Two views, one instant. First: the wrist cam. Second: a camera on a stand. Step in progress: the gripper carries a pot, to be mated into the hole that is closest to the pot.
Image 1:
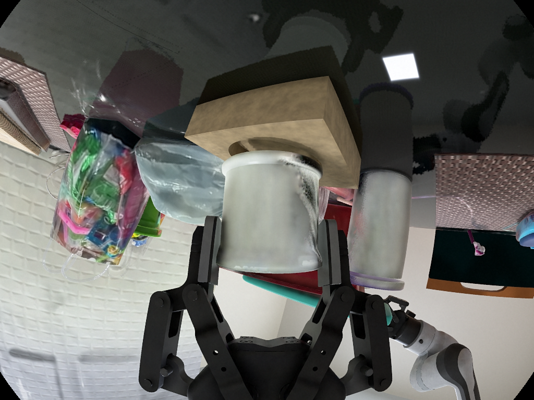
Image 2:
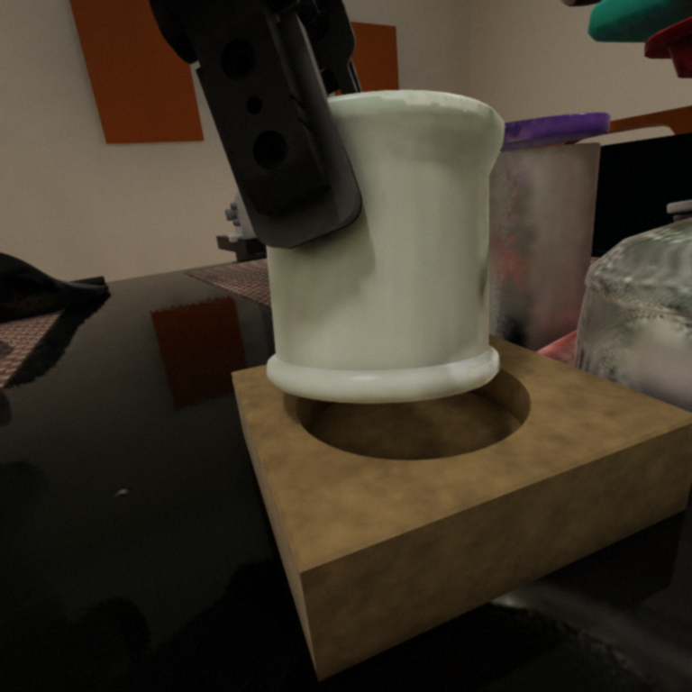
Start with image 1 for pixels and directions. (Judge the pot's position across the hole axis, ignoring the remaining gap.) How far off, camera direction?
7 mm too close to the camera.
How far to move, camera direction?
7 mm away from the camera.
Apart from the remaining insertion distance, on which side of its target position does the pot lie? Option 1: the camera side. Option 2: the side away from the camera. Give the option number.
1
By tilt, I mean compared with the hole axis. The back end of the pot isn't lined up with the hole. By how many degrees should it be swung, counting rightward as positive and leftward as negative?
-10°
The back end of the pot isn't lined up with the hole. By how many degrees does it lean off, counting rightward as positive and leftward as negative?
+10°
